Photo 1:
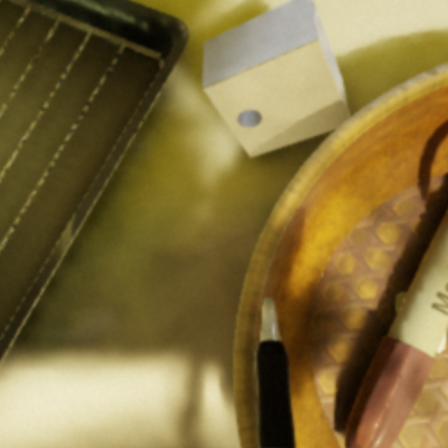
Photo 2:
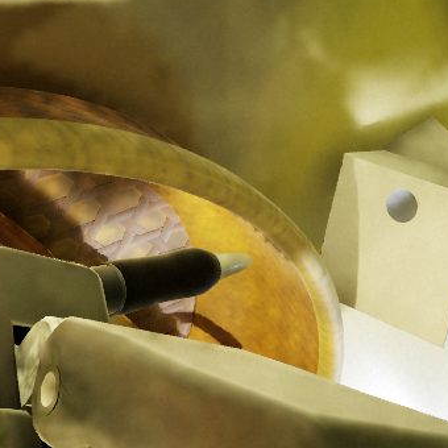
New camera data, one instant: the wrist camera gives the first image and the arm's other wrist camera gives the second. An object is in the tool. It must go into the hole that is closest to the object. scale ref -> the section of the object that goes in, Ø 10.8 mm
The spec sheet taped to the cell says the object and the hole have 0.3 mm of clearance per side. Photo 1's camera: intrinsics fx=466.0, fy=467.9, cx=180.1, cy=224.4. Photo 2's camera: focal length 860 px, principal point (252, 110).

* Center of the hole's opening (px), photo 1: (249, 118)
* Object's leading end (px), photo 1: (268, 298)
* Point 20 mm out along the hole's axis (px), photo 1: (251, 151)
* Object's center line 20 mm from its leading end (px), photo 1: (271, 355)
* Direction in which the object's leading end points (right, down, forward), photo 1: [0.04, -0.85, 0.53]
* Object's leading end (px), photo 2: (247, 260)
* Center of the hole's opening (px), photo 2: (401, 205)
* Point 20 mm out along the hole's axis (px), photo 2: (374, 210)
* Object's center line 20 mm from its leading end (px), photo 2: (195, 271)
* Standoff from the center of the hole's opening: 93.0 mm
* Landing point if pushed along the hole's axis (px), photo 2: (408, 223)
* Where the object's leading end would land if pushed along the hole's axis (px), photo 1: (256, 109)

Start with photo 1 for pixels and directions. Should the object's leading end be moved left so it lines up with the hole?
Yes

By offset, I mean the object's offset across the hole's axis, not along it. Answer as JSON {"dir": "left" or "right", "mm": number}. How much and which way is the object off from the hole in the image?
{"dir": "right", "mm": 3.4}

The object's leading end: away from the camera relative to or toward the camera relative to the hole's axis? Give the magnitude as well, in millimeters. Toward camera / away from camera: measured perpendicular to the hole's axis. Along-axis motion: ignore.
Toward, 5.4 mm

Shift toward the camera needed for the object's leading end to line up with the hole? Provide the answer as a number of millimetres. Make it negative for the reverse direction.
-5.4

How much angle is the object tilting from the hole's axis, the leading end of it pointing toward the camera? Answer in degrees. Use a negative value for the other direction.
0.8

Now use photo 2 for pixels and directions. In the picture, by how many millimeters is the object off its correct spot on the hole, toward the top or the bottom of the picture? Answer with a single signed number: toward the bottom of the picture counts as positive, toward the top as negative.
+6.3 mm
